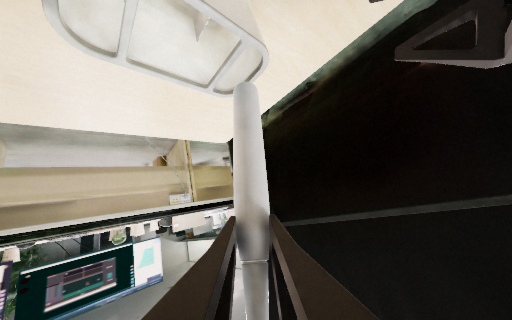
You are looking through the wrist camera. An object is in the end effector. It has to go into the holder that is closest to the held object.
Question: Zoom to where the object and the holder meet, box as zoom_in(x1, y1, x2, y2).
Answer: zoom_in(150, 0, 330, 180)
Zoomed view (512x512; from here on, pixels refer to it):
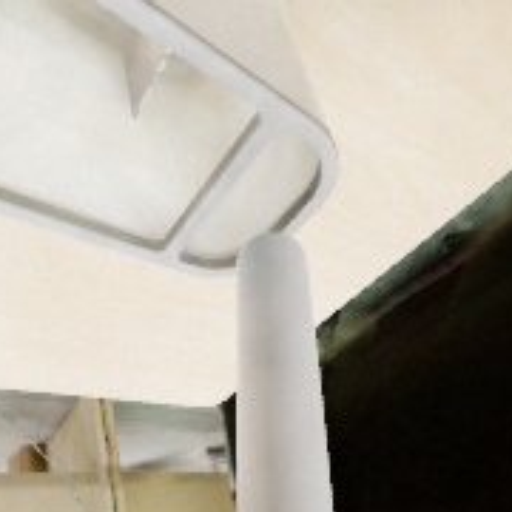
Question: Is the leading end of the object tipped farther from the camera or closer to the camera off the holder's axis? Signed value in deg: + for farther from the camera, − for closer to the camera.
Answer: 14
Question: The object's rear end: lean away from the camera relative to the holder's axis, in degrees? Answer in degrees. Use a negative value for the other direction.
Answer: -14
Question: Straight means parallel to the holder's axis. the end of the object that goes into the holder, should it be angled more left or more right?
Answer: left
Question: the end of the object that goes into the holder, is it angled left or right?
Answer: right
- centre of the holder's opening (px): [254, 216]
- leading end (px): [272, 260]
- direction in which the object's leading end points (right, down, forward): [-0.06, -0.87, 0.49]
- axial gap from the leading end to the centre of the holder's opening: 21 mm
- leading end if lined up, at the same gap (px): [265, 263]
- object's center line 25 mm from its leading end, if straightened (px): [287, 322]
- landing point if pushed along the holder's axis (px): [260, 213]
